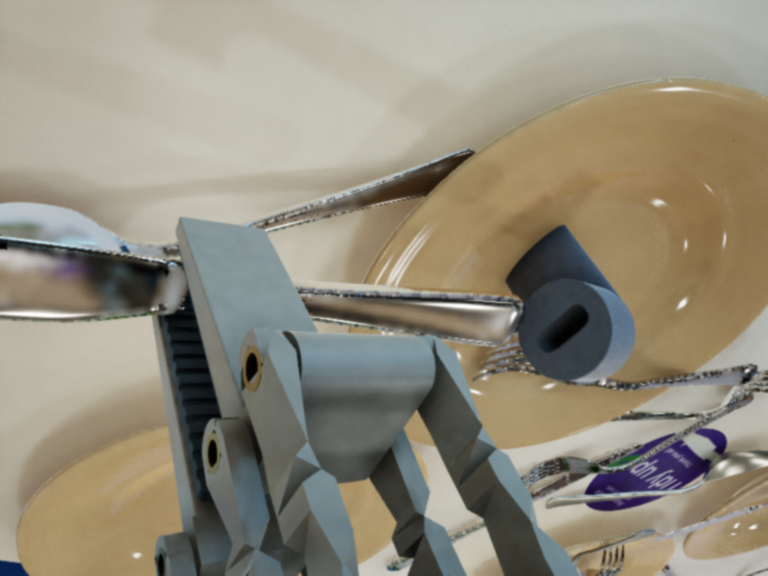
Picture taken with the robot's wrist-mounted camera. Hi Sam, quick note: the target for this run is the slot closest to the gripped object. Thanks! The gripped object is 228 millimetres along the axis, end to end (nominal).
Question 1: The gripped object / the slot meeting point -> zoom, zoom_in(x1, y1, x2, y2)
zoom_in(330, 190, 660, 520)
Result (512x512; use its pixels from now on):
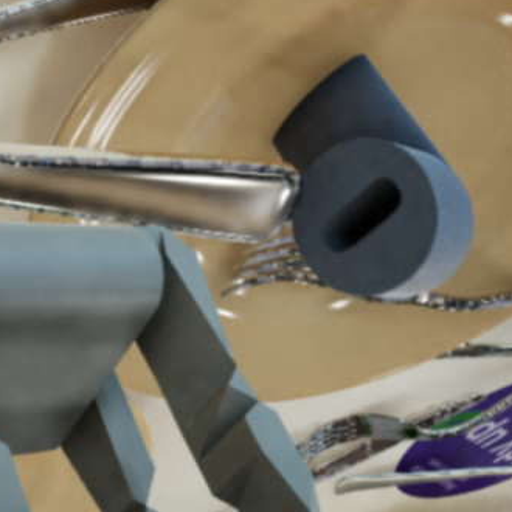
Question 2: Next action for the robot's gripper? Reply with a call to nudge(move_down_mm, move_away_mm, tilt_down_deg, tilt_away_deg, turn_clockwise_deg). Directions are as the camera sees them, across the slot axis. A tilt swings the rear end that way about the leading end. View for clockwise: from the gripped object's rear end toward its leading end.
nudge(0.1, -1.7, -2, -12, 0)
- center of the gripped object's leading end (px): [292, 205]
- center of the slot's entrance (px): [360, 216]
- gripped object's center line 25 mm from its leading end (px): [206, 196]
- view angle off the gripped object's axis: 43°
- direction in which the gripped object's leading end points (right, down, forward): [0.82, 0.11, 0.56]
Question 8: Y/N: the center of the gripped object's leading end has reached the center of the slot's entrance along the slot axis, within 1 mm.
no
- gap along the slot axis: 28.1 mm
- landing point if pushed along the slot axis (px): [354, 214]
